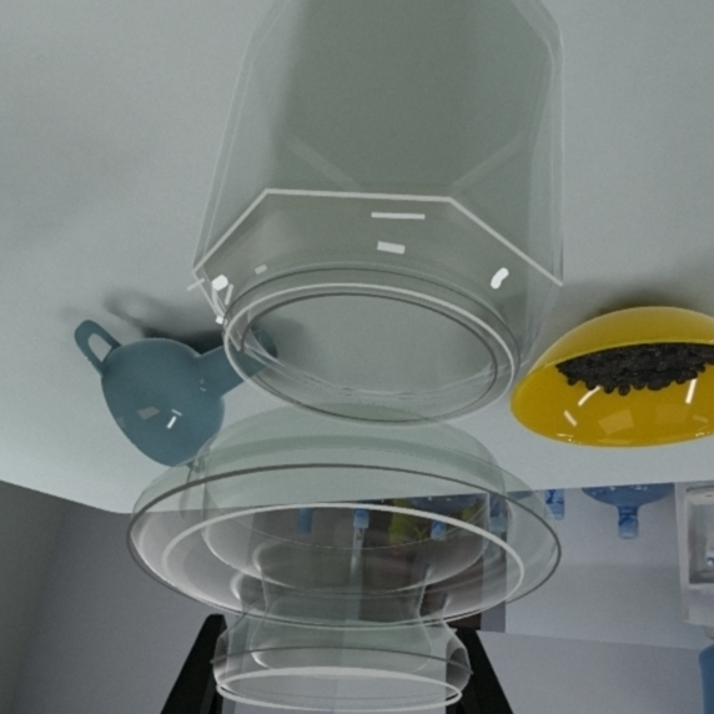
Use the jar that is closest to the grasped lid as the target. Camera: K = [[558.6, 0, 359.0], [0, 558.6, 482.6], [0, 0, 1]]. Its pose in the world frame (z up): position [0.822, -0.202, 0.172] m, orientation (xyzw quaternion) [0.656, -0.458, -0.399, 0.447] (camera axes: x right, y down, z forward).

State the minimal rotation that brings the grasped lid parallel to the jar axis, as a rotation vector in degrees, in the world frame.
[-1, -14, 0]

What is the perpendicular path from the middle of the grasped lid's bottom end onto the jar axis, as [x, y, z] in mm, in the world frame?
[-28.4, -8.3, 0.0]

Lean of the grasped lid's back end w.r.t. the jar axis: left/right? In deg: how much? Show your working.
Leading end at [347, 491]
30 mm back along its center line: [342, 607]
If it were straight, that would be at [332, 612]
The difference has a component of 10.0 px right
At about 4.3 px/mm, that's 10.0 / 4.3 = 2.3 mm
Its back end leans asin(2.3 / 30) = 4° that way, so its leading end points left
Final answer: right, 4°

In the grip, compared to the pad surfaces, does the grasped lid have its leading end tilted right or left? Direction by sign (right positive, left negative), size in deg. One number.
0

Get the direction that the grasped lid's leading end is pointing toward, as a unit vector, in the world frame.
[-0.25, 0.02, -0.97]

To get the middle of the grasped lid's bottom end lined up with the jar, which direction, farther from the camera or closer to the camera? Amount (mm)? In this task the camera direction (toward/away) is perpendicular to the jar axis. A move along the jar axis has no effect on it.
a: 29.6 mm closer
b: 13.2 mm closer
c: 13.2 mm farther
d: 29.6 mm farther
d

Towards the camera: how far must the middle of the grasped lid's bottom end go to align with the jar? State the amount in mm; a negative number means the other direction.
-29.6

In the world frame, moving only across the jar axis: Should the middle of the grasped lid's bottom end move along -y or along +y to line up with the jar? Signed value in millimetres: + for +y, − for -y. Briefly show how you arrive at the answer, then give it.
Move right ≈ 1.9 mm, along [0.22, -0.98, 0.00]
Move farther from the camera ≈ 29.6 mm, along [-0.98, -0.22, 0.00]
y: 1.9 × -0.98 + 29.6 × -0.22 = -8.4 mm
Final answer: -8.4

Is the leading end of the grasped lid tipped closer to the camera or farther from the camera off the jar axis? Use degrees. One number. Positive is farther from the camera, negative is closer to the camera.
14

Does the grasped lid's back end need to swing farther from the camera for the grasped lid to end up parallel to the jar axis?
yes
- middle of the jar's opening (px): [369, 371]
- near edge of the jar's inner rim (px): [379, 297]
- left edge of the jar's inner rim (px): [244, 356]
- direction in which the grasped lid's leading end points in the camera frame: [0.02, -0.87, 0.50]
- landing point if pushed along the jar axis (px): [368, 321]
